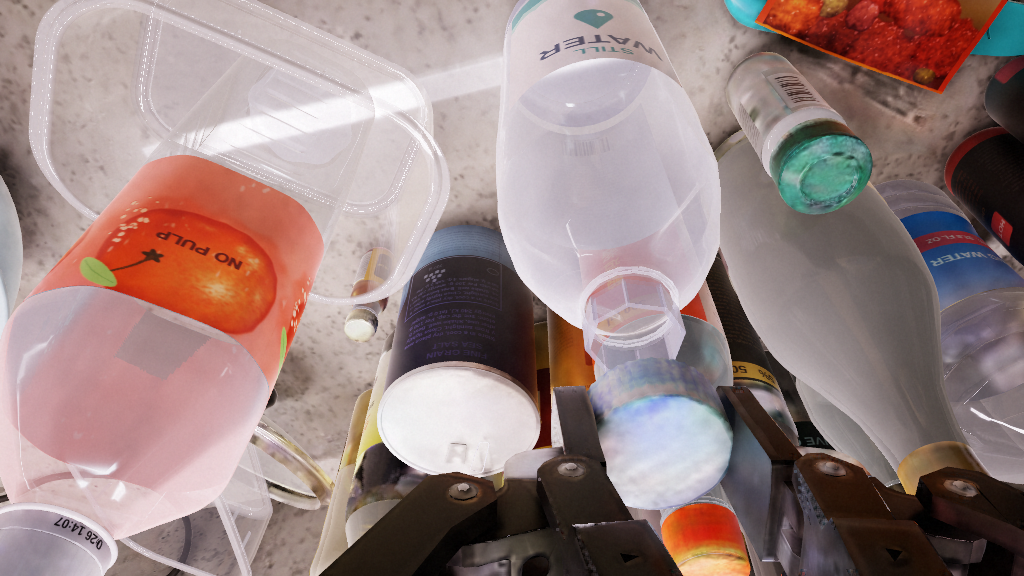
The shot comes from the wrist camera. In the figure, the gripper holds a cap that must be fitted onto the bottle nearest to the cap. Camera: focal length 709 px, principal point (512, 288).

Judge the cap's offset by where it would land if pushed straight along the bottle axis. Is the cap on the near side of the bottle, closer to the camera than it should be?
Yes

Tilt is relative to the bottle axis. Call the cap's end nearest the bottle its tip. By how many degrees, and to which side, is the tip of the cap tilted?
3° to the left

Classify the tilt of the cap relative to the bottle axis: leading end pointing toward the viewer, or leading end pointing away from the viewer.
away

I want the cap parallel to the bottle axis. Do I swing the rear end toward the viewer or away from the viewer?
away
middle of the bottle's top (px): (634, 341)
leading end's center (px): (648, 415)
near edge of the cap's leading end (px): (636, 357)
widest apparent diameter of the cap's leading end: 143 px
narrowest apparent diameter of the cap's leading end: 112 px
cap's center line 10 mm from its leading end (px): (656, 443)
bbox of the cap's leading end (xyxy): [577, 356, 719, 470]
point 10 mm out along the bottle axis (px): (639, 366)
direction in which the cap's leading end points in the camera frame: [0.00, -0.46, 0.89]
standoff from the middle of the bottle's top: 33 mm
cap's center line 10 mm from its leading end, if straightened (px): (655, 449)
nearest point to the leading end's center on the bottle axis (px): (653, 433)
